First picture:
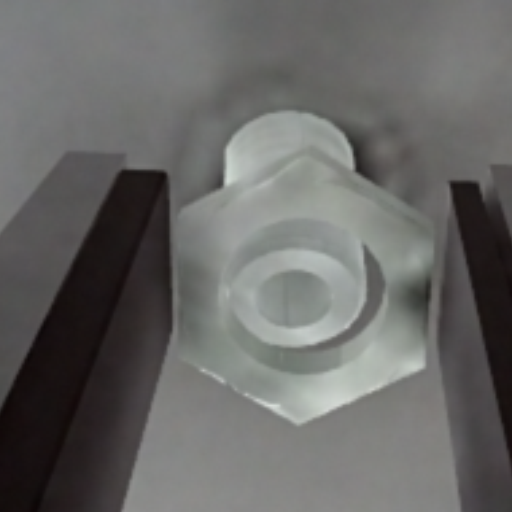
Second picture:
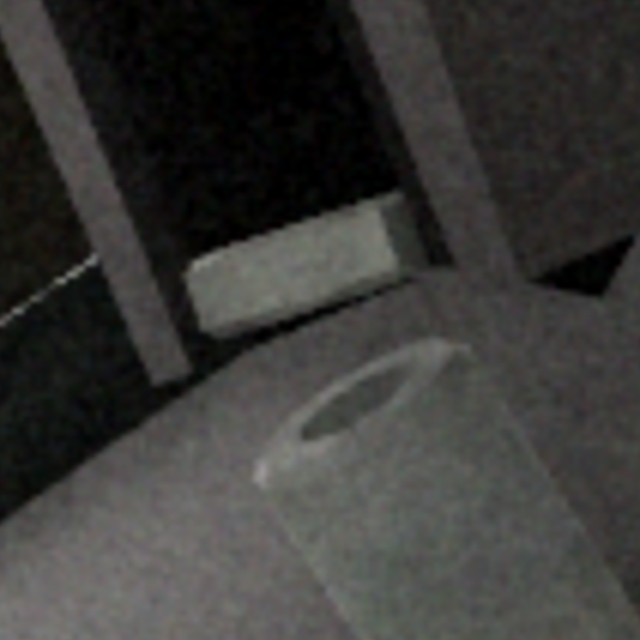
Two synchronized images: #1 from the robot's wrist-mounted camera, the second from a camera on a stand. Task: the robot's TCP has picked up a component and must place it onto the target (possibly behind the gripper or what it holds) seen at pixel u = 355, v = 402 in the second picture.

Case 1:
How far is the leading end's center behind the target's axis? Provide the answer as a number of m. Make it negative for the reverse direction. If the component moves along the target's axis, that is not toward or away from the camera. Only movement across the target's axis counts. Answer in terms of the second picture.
0.002
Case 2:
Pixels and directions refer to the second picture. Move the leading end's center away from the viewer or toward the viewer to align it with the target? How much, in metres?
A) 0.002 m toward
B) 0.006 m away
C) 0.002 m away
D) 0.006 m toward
A
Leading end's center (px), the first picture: (305, 278)
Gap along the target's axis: 0.003 m
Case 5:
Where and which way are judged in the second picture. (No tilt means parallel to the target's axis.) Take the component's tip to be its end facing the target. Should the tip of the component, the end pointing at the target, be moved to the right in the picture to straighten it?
Yes
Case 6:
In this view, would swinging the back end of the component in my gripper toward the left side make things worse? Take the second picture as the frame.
No
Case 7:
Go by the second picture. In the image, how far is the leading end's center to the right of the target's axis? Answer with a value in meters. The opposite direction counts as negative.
0.004
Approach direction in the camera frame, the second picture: [0.48, 0.82, 0.30]
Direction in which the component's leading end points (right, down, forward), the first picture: [0.02, -0.35, 0.93]
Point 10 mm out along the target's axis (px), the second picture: (233, 212)
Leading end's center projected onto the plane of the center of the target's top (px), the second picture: (435, 340)
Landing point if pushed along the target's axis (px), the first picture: (303, 250)
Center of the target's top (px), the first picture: (294, 299)
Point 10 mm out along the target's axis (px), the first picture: (297, 397)
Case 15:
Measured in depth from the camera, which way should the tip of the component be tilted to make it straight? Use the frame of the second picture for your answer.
Away from the camera
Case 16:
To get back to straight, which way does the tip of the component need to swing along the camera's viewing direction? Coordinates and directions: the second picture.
Away from the camera
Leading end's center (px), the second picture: (398, 281)
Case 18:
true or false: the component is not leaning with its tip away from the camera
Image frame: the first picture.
false
